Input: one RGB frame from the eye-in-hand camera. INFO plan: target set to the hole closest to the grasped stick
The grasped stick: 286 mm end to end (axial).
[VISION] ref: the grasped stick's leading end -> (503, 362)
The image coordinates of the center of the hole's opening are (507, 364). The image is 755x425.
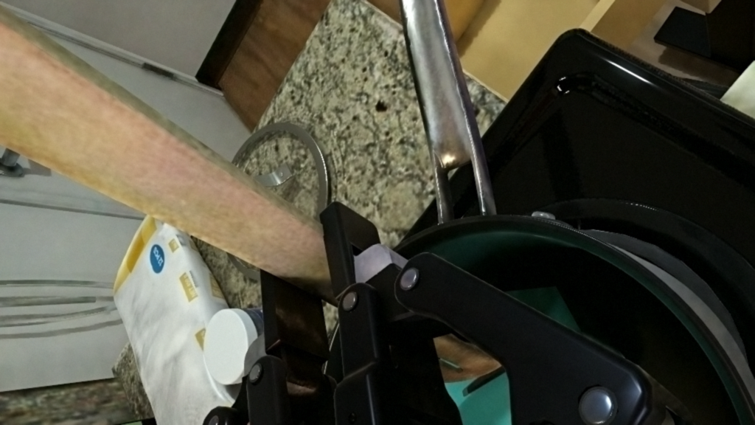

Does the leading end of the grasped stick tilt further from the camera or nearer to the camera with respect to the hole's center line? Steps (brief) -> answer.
Leading end at (503, 362)
50 mm back along its center line: (448, 332)
If it were straight, that would be at (440, 326)
The difference has a component of 9.1 px nearer to the camera
At about 1.7 px/mm, that's 9.1 / 1.7 = 5.4 mm
Its tail end leans asin(5.4 / 50) = 6° that way, so its leading end points further from the camera
=> further
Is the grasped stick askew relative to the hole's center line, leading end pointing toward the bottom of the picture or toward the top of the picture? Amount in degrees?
1 degree up
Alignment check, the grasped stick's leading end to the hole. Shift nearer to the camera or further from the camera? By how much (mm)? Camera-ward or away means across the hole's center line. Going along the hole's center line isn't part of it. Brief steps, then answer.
Leading end at (503, 362), hole at (507, 364)
Gap along the axis ≈ 5.1 mm
Pushed straight in, it lands at (509, 365)
Its miss has a component of 2.8 px nearer to the camera
Scale that way ≈ 1.72 px/mm
Offset = 2.8 / 1.72 = 1.6 mm
=> 1.6 mm further
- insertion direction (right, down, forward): [0.69, 0.48, 0.53]
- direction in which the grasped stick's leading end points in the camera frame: [0.64, 0.45, 0.62]
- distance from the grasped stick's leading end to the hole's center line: 1.7 mm
